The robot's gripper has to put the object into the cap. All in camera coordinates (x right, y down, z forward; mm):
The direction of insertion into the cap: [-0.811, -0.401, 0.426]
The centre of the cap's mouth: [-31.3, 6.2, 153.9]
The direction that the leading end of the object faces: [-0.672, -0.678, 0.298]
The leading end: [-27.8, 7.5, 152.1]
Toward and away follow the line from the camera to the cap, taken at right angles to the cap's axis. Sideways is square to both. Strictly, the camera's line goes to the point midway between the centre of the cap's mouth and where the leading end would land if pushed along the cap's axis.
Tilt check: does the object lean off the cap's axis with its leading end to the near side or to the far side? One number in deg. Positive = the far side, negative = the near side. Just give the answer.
-10

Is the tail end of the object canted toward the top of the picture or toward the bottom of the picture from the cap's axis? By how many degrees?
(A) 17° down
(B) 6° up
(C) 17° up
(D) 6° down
A

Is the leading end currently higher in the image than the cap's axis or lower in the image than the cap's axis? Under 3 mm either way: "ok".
ok
